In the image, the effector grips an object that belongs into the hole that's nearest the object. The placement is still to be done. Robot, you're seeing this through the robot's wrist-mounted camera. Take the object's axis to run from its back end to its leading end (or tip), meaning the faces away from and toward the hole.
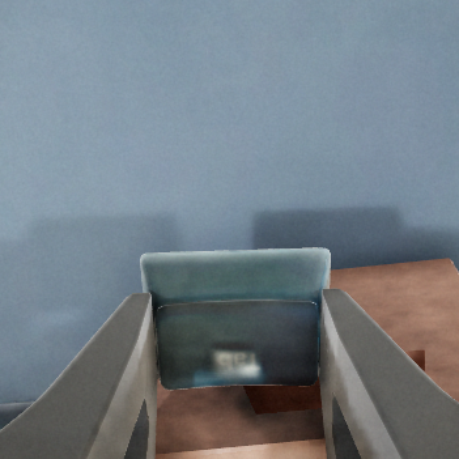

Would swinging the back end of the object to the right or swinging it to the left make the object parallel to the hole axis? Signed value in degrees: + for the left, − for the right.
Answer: +5

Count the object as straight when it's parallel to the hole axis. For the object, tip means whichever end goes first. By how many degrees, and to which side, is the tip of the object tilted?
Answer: 5° to the left

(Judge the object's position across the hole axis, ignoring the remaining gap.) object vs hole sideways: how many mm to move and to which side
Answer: 14.1 mm, right

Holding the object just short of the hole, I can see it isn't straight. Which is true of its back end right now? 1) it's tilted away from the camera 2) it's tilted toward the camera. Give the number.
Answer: 2

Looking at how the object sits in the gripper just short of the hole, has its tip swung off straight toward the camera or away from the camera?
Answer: Its tip has swung 3° away from the camera.

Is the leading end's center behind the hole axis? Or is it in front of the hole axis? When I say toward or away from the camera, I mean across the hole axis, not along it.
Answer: In front

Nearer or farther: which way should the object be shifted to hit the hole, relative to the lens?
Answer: Farther
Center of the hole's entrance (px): x=334, y=381
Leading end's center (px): x=238, y=370
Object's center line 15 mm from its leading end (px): x=236, y=282
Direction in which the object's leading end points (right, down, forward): [0.03, 0.92, 0.38]
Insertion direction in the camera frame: [0.11, 0.93, 0.34]
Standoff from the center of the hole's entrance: 4.9 mm
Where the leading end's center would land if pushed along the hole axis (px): x=242, y=398
